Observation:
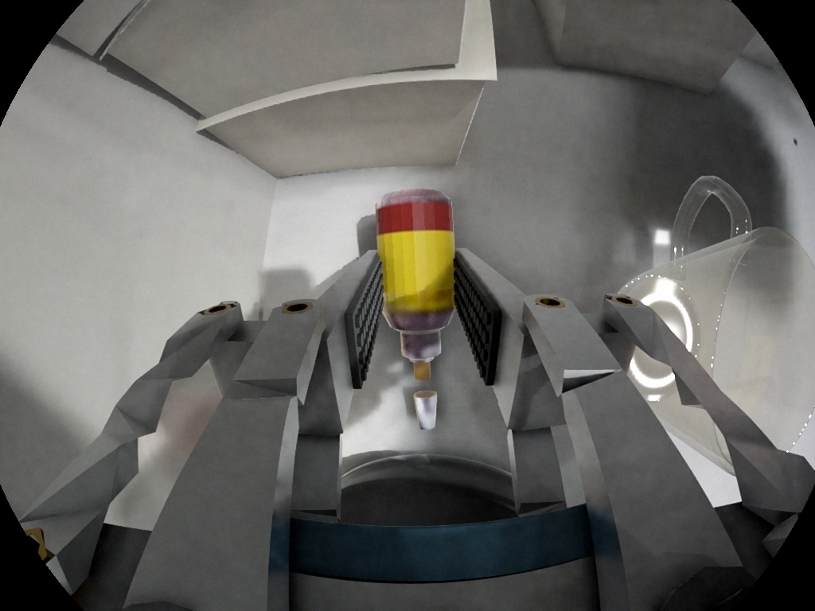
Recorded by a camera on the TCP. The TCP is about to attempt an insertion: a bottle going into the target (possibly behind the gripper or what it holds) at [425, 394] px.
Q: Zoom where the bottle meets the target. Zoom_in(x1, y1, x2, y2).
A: zoom_in(370, 310, 480, 420)
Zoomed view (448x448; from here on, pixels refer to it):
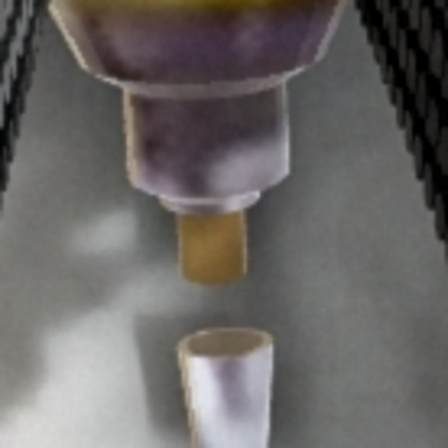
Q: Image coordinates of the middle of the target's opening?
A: (225, 343)
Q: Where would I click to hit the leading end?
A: (213, 272)
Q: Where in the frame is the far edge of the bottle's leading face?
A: (212, 260)
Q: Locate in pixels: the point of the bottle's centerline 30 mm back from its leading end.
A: (201, 8)
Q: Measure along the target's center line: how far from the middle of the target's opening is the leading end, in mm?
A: 7.6 mm
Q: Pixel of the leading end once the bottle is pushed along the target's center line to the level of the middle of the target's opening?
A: (216, 336)
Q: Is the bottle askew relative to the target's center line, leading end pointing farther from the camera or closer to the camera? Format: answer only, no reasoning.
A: Farther
